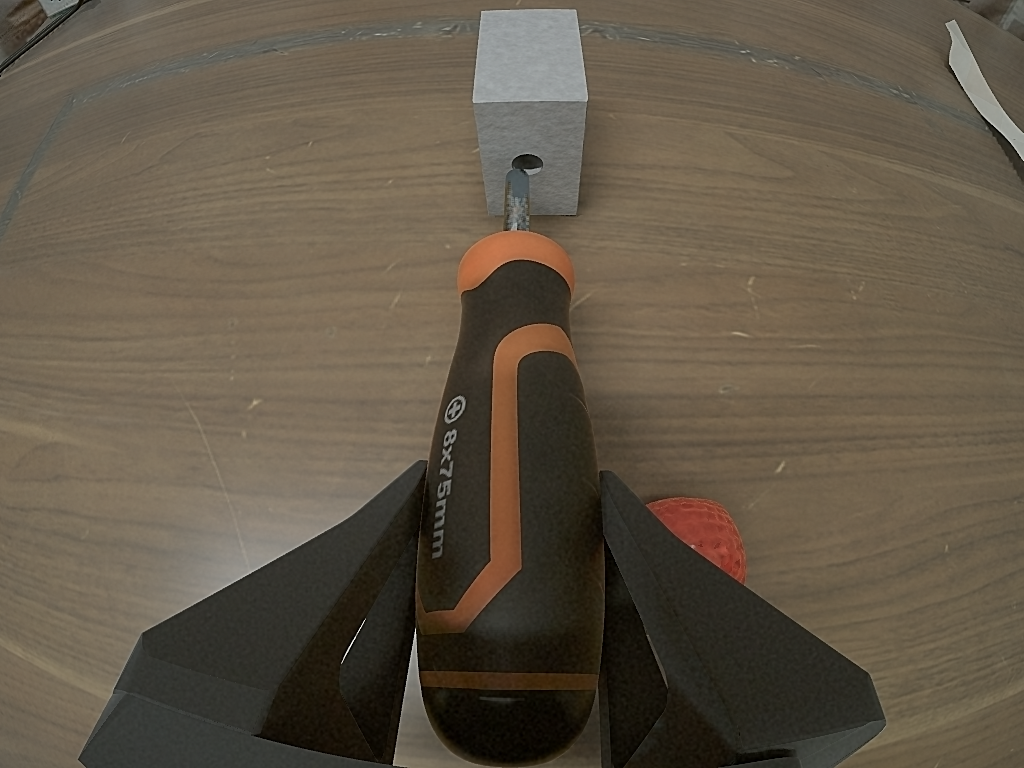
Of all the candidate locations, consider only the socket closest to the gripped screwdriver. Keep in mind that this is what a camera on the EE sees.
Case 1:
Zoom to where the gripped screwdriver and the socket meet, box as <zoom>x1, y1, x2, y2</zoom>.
<zoom>450, 100, 600, 250</zoom>
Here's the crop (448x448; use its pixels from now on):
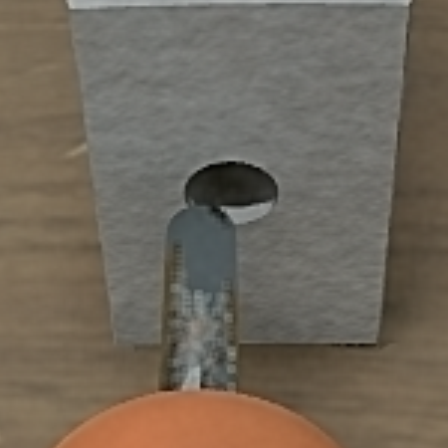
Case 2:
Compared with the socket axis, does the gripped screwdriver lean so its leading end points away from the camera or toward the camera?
away
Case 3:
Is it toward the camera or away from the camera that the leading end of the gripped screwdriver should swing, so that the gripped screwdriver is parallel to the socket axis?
toward
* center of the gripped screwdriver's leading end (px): (201, 233)
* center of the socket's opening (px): (231, 193)
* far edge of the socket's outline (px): (230, 223)
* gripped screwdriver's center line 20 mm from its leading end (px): (200, 332)
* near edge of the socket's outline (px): (231, 161)
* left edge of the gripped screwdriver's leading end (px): (165, 233)
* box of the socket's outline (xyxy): [183, 161, 278, 223]
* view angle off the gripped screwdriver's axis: 33°
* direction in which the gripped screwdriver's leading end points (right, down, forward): [0.01, -0.82, 0.57]
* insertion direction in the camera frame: [0.01, -0.95, 0.32]
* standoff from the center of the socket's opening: 6 mm
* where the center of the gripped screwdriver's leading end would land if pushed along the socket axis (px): (201, 194)
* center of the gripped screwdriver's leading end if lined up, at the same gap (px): (231, 232)
